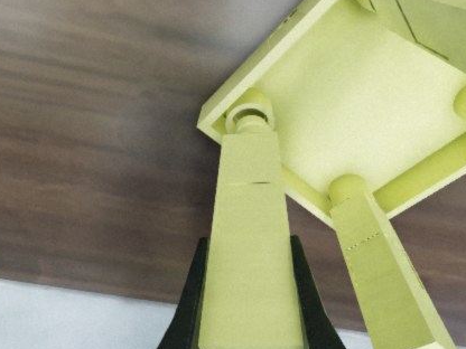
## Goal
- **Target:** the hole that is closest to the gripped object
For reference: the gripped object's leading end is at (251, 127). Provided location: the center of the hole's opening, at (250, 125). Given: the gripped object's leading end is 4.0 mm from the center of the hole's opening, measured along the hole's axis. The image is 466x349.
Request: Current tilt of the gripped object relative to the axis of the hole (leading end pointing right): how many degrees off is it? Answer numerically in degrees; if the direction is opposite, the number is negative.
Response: 1

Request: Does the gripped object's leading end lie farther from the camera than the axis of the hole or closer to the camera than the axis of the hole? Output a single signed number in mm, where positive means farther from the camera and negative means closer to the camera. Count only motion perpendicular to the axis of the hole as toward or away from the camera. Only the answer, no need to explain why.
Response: 0

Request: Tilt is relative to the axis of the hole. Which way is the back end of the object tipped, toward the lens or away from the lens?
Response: Away from the lens

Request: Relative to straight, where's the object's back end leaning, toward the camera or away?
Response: It's leaning away from the camera.

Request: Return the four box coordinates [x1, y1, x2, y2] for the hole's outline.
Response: [231, 108, 268, 140]

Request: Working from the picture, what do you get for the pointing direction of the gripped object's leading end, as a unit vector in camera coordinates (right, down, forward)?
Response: [0.04, -0.57, 0.82]
